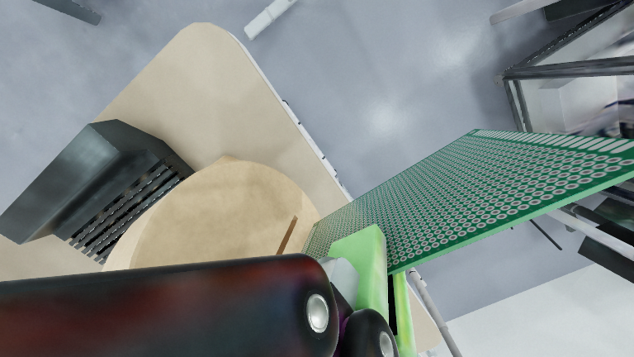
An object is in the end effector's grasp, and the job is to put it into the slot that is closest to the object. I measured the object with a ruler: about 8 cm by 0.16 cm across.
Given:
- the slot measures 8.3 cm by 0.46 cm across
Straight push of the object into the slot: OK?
No. Tilt the object's rear end 11° toward the bottom of the picture and 5° to the near side, pivoting on its leading end. Turn it 13° counterclockwise, as seen from its rear end. Shift the object 1.5 mm toward the top of the picture. Then guide it straight in.
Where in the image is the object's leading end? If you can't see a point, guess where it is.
[299, 258]
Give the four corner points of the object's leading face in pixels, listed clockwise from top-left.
[313, 223], [315, 225], [270, 325], [268, 322]
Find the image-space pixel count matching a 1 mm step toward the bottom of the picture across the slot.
1.7
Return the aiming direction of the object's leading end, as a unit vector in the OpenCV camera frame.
[-0.78, 0.53, 0.33]
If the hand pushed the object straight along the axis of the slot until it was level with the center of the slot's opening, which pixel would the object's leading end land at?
[276, 264]
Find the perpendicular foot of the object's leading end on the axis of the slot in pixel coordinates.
[298, 255]
